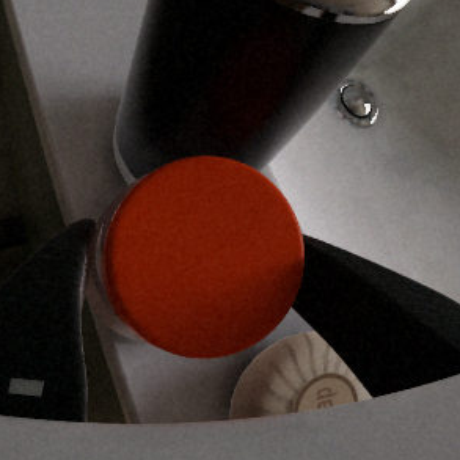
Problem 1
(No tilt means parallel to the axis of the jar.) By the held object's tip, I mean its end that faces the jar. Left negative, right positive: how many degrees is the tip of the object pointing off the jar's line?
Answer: 2°
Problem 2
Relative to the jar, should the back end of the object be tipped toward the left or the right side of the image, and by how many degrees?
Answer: Toward the right side, 2 degrees
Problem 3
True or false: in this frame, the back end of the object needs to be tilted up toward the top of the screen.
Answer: True
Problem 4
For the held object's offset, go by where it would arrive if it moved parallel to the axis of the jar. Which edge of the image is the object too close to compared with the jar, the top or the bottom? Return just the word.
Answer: bottom
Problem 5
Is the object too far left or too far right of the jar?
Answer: right
